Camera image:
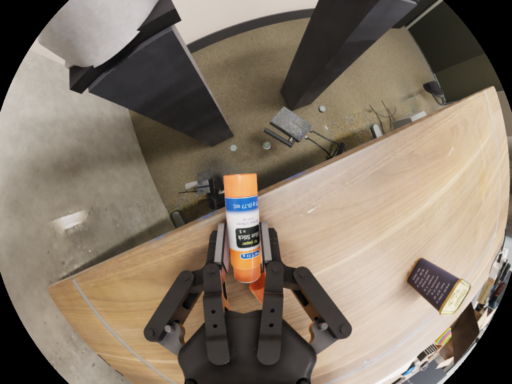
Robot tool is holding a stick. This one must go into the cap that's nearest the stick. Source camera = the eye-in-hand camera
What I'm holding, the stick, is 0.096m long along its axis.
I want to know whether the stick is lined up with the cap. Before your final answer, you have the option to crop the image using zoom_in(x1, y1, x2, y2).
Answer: zoom_in(160, 170, 300, 310)
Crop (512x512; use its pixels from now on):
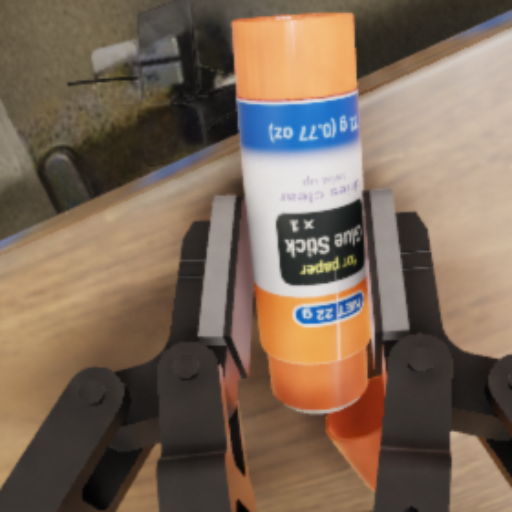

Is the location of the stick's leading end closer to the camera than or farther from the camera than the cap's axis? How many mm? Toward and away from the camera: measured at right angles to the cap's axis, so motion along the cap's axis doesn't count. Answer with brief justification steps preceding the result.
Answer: Leading end at [320, 391], cap at [367, 406]
Gap along the axis ≈ 15.3 mm
Pushed straight in, it lands at [349, 430]
Its miss has a component of 10.0 px closer to the camera
Scale that way ≈ 1.92 px/mm
Offset = 10.0 / 1.92 = 5.2 mm
So: closer, 5.2 mm

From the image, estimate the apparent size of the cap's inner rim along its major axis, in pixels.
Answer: 90 px

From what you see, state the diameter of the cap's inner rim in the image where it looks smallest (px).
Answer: 47 px

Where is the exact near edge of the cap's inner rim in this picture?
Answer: [382, 426]

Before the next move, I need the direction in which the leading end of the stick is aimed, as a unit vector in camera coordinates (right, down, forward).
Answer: [0.05, 0.99, 0.13]

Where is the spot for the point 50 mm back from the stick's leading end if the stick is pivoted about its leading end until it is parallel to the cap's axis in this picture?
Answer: [216, 236]
